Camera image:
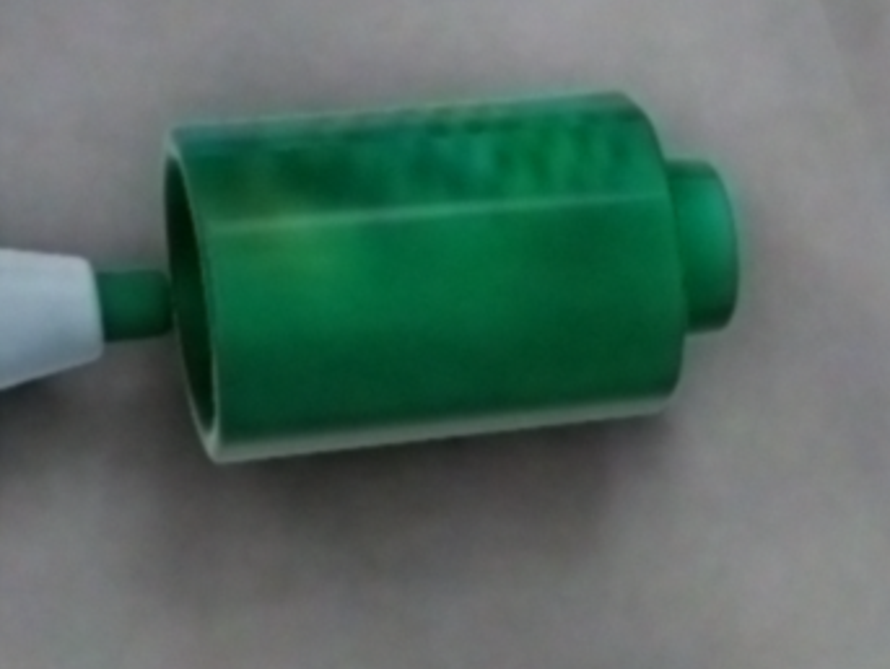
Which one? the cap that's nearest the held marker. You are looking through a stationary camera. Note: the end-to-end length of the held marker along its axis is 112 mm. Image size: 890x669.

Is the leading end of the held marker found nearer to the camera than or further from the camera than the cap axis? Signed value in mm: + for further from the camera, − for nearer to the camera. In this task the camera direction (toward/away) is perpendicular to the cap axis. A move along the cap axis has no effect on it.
+2
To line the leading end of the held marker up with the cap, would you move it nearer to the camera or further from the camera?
nearer
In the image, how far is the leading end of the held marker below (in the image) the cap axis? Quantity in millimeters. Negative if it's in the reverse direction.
0
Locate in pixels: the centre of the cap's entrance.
[188, 295]
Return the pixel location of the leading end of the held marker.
[170, 300]
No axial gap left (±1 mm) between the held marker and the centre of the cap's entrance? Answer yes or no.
yes
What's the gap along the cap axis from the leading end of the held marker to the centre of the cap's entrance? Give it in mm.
1 mm
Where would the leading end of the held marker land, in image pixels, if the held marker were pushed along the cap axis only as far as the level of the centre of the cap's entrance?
[184, 299]
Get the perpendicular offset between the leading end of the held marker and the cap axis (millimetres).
2 mm
